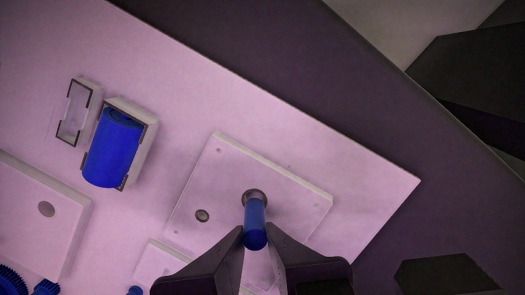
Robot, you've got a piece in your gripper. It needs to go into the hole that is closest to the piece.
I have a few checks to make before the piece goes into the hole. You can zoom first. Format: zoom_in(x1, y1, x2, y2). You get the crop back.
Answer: zoom_in(180, 160, 280, 260)
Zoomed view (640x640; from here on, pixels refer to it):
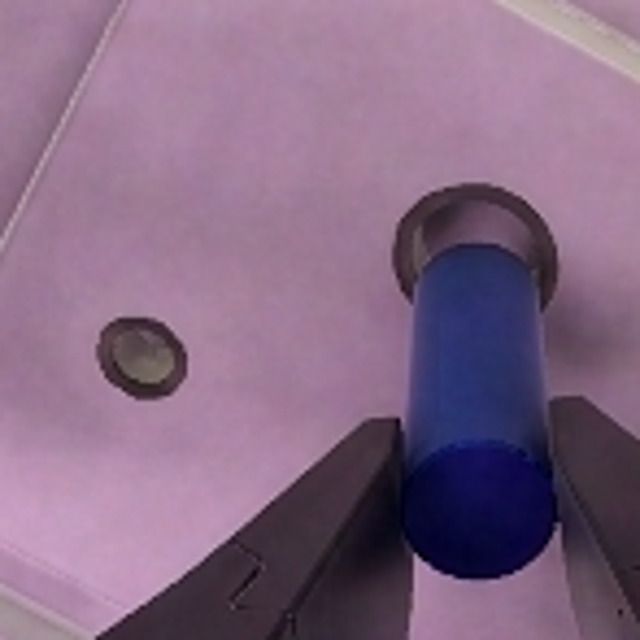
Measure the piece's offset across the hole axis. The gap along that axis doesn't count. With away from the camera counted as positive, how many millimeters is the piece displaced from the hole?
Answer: 3 mm
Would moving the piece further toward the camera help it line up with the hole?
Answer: Yes
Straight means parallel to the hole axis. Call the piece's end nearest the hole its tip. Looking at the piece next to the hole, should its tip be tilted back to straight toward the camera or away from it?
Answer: Its tip should be tilted back toward the camera.
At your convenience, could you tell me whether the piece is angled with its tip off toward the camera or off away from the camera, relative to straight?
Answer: Away
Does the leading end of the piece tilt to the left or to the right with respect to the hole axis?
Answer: Left
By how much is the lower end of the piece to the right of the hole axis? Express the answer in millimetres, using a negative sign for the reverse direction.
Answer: 2
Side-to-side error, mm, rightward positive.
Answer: 2 mm
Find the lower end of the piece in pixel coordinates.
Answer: [475, 298]
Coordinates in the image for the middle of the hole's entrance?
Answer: [475, 260]
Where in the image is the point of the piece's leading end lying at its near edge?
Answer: [493, 242]
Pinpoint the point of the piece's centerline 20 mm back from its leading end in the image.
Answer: [477, 373]
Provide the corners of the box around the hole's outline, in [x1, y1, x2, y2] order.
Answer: [410, 200, 540, 318]
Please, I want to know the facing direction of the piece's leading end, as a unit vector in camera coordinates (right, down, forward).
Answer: [-0.04, -0.23, 0.97]
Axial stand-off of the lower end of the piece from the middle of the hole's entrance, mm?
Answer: 3 mm
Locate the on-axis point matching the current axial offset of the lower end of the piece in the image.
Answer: [471, 272]
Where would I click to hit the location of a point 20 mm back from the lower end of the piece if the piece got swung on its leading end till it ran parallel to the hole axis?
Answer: [449, 383]
